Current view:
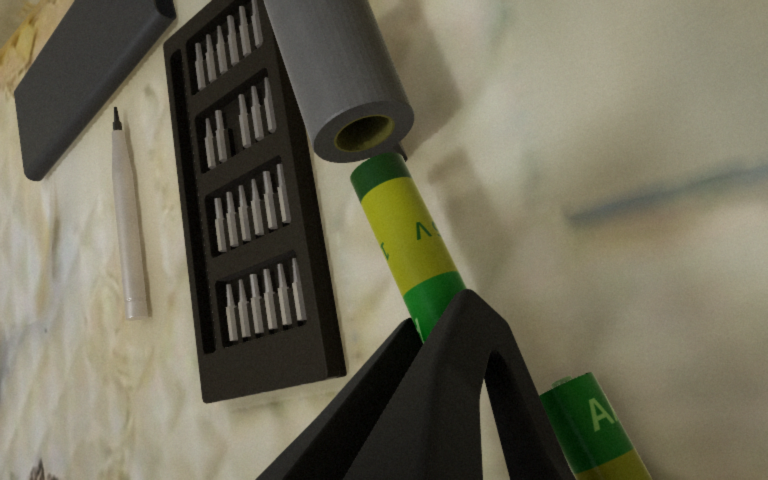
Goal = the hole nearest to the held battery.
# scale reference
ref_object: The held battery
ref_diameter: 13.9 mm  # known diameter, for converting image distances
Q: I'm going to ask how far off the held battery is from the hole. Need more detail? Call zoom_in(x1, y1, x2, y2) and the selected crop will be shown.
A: zoom_in(220, 40, 540, 360)
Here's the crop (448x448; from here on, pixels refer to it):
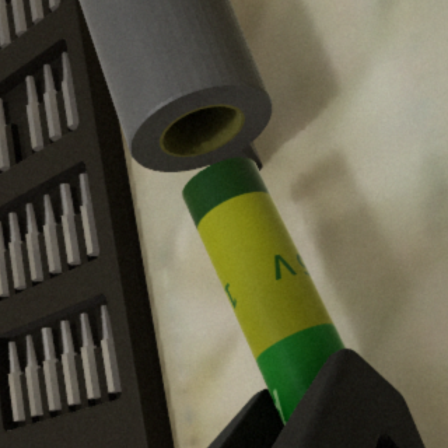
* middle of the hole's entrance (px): x=202, y=131
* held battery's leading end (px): x=218, y=179
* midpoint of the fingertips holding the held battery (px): x=327, y=393
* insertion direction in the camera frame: [-0.32, -0.89, 0.33]
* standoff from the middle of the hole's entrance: 11.3 mm
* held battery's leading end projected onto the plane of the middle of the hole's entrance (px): x=198, y=126

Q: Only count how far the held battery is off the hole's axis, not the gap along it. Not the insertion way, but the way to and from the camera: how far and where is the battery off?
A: 2.3 mm too close to the camera

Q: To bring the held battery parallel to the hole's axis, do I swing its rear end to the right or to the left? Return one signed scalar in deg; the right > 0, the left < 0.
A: -4.3

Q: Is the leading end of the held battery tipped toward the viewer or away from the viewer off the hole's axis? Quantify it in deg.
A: away, 0.3°
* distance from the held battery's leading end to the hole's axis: 2.3 mm
